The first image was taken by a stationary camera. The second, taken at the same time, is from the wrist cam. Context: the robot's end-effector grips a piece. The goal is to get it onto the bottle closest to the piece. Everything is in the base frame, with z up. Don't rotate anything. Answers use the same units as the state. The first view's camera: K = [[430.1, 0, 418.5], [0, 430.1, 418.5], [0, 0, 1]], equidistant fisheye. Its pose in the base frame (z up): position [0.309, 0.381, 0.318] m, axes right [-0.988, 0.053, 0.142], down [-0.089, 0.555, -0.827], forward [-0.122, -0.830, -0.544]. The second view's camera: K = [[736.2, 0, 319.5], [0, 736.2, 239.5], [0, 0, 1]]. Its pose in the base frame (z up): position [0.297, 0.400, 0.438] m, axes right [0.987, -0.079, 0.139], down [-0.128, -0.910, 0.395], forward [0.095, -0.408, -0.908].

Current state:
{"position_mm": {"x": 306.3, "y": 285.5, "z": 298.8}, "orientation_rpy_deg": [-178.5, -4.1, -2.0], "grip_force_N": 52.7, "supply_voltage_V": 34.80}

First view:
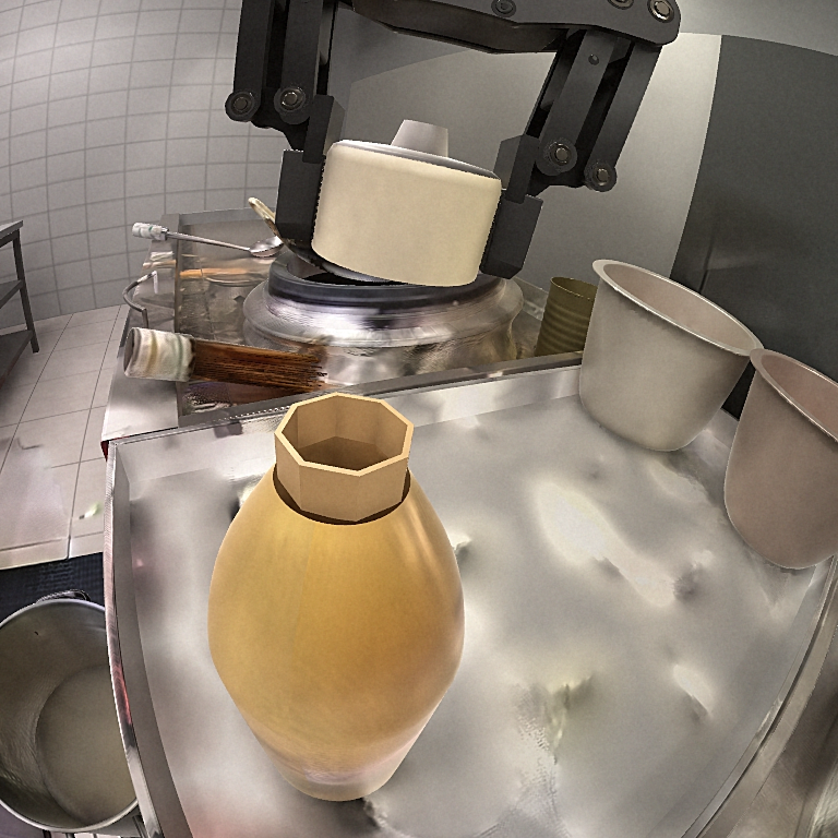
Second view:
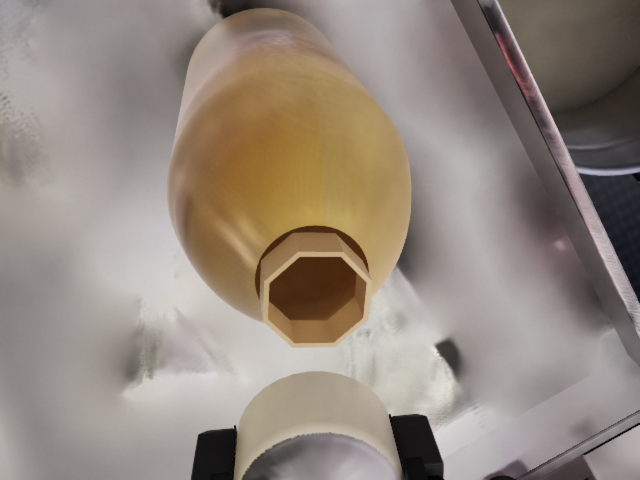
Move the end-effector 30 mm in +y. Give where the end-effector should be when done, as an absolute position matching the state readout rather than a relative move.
{"x": 306.3, "y": 315.5, "z": 298.8}
